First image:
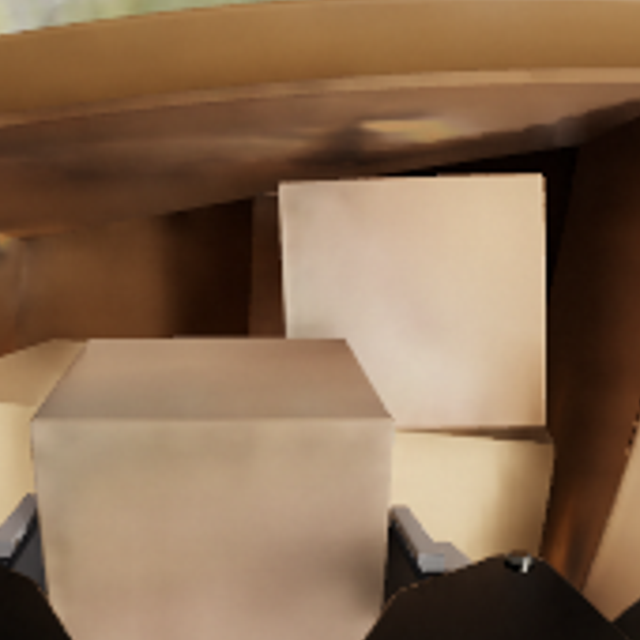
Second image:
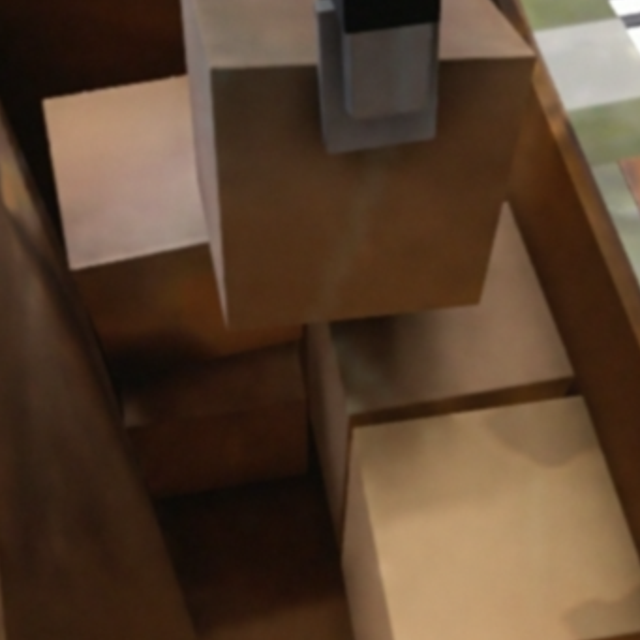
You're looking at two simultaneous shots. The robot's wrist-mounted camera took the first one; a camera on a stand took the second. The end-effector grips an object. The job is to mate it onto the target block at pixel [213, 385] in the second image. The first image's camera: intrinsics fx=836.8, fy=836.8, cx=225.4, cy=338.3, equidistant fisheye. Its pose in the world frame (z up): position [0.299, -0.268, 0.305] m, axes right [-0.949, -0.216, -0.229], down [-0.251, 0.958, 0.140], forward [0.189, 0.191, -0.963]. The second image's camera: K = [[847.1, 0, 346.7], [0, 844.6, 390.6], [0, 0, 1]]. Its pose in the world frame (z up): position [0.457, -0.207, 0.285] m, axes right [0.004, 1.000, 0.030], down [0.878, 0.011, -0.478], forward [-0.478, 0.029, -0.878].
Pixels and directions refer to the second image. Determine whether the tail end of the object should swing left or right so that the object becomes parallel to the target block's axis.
left
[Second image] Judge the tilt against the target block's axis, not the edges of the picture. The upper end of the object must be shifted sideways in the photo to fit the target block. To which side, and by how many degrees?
Left, 5°
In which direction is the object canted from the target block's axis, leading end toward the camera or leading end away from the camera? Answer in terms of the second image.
toward
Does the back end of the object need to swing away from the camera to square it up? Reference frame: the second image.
No
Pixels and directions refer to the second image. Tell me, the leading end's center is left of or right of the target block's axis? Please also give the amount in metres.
right, 0.0343 m
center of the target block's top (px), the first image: [283, 285]
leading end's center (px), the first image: [219, 455]
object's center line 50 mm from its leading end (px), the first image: [222, 564]
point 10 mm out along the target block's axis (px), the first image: [277, 288]
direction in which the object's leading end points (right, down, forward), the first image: [-0.02, -0.25, 0.97]
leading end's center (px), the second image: [329, 239]
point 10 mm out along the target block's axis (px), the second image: [209, 369]
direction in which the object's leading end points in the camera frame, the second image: [-0.08, 0.69, 0.72]
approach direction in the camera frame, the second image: [-0.03, 0.48, 0.88]
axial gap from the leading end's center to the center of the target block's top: 0.0651 m
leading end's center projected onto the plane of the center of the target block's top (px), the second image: [327, 375]
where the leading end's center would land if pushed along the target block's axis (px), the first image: [270, 397]
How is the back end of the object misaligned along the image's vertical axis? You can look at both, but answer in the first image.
Tilted down
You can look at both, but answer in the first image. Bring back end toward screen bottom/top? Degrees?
Toward screen top, 6°
